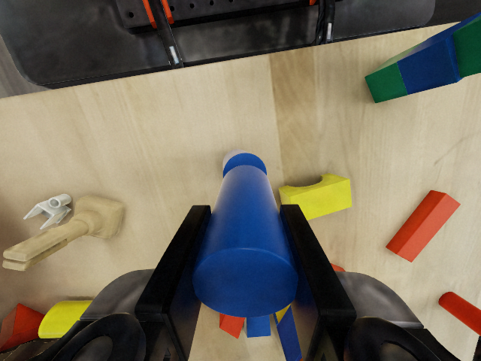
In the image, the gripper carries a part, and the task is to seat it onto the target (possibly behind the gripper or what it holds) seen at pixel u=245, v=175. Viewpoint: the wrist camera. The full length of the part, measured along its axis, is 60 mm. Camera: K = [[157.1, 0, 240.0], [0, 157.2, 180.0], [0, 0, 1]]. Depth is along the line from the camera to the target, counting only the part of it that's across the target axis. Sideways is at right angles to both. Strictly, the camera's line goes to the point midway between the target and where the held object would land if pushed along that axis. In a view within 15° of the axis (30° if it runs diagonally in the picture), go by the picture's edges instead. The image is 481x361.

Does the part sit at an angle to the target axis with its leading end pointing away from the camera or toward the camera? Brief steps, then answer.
Leading end at [245, 187]
50 mm back along its center line: [245, 257]
If it were straight, that would be at [268, 233]
The difference has a component of 12.9 px away from the camera
At about 2.74 px/mm, that's 12.9 / 2.74 = 4.7 mm
Its tail end leans asin(4.7 / 50) = 5° that way, so its leading end points toward the camera
So: Toward

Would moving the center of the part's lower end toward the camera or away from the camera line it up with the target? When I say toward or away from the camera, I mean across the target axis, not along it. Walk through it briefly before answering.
Leading end at [245, 187], target at [245, 175]
Gap along the axis ≈ 8.9 mm
Pushed straight on, it lands at [243, 183]
Its miss has a component of 6.4 px away from the camera
Scale that way ≈ 1.45 px/mm
Offset = 6.4 / 1.45 = 4.4 mm
So: Toward

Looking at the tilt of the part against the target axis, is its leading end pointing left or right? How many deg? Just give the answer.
Right, 12°

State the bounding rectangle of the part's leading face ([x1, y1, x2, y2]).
[221, 164, 269, 207]

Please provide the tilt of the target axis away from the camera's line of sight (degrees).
14°

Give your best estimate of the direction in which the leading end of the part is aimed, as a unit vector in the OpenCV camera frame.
[0.03, -0.41, 0.91]

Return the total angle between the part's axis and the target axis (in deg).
14°
